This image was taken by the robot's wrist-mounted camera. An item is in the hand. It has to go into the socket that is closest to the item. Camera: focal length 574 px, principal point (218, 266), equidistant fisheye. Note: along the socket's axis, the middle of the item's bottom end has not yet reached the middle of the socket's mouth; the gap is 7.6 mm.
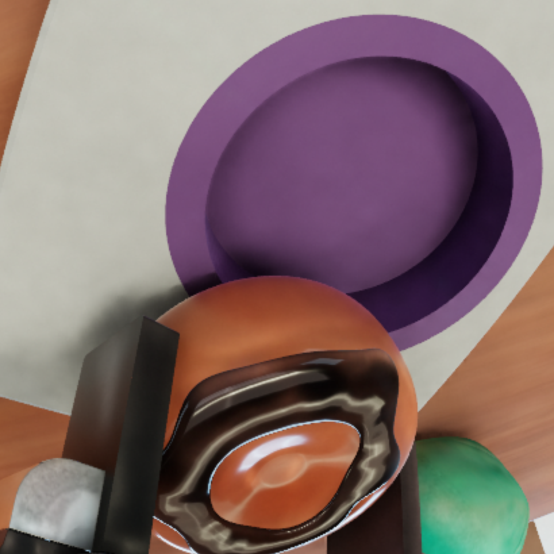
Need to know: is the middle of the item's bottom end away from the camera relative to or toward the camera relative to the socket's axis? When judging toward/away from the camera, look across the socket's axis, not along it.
Away

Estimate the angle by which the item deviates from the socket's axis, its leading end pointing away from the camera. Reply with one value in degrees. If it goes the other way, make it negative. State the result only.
3

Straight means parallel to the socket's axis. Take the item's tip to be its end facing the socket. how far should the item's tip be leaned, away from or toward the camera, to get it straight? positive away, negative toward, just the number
-3°

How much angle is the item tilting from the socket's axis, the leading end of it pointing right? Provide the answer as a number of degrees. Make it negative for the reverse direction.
-11

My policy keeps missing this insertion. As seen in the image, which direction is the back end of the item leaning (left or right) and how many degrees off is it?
Right, 11 degrees

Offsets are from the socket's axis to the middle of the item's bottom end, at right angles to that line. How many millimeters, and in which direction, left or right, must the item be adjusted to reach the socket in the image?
33.2 mm, right

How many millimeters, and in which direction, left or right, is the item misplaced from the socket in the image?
33.2 mm, left
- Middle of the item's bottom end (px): (248, 393)
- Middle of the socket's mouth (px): (369, 217)
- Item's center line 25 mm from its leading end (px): (286, 479)
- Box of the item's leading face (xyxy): [110, 271, 372, 483]
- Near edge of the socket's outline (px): (334, 62)
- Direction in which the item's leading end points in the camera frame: [-0.23, -0.46, 0.86]
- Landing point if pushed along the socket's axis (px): (244, 367)
